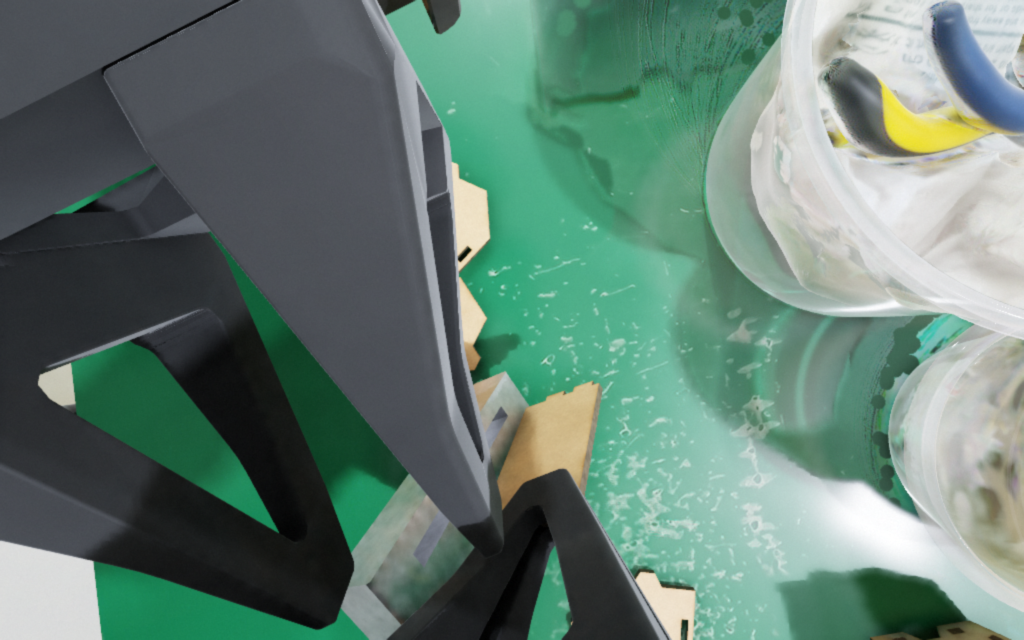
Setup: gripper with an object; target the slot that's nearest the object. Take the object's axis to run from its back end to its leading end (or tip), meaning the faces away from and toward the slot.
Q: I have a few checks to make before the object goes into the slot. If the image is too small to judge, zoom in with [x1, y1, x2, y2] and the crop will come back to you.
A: [360, 360, 640, 640]
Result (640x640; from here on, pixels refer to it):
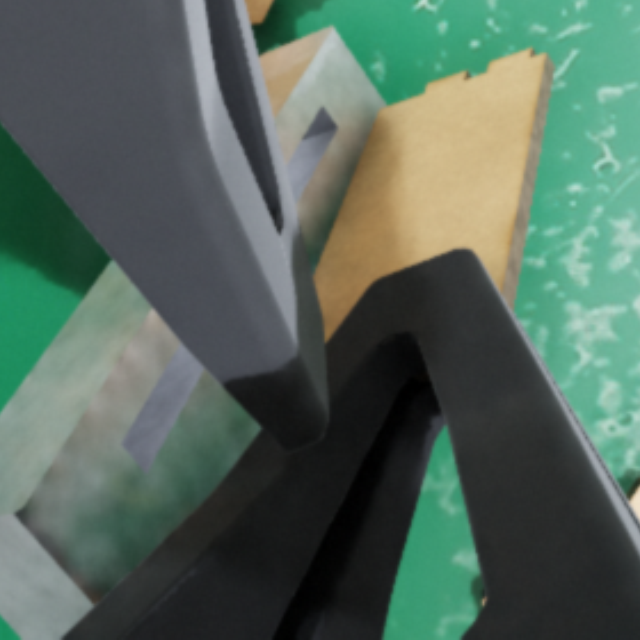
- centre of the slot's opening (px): (250, 255)
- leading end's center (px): (339, 229)
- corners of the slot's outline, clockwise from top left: (322, 104), (338, 127), (146, 474), (120, 443)
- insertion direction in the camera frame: [-0.77, 0.38, 0.51]
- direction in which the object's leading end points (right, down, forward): [-0.81, 0.37, 0.45]
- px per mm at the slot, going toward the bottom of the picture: 7.9
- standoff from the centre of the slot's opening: 2.2 mm
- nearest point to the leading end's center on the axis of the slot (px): (262, 252)
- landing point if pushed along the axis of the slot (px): (328, 232)

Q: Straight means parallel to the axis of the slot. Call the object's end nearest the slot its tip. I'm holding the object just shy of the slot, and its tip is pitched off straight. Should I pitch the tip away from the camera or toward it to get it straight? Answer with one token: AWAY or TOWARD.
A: AWAY

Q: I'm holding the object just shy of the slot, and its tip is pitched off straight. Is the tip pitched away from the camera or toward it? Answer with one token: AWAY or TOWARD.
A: TOWARD

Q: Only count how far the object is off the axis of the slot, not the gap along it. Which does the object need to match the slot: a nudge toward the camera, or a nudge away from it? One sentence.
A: It needs a nudge toward the camera.

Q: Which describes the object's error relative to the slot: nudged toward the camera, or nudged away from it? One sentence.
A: It's nudged away from the camera.

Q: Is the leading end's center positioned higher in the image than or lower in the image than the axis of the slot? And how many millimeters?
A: higher, 0.2 mm

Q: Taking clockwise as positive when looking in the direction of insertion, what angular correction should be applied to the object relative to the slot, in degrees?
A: 2°
